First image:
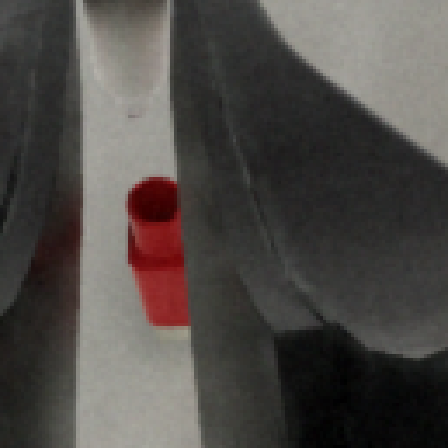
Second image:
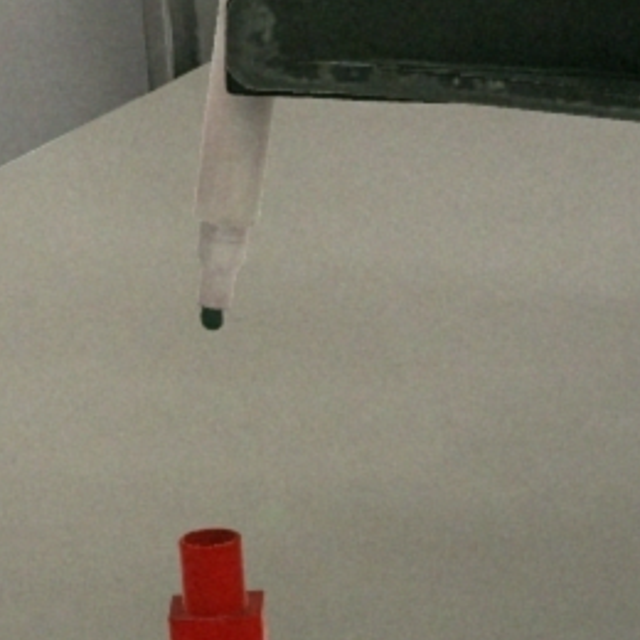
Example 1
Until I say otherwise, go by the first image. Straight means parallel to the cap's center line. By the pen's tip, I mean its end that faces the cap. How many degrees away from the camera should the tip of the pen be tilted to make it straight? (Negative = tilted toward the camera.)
-13°
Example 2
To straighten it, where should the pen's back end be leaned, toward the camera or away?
It should be leaned away from the camera.
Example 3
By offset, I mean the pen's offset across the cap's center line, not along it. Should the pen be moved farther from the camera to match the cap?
Yes
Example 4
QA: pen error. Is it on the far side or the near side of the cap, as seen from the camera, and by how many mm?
Near side, 2.6 mm
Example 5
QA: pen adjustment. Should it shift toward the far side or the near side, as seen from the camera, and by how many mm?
Far side, 2.6 mm
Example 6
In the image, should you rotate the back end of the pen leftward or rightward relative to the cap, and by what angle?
Leftward, 3°
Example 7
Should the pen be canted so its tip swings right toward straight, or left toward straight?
Right
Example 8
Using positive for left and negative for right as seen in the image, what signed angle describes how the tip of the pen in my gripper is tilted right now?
3°
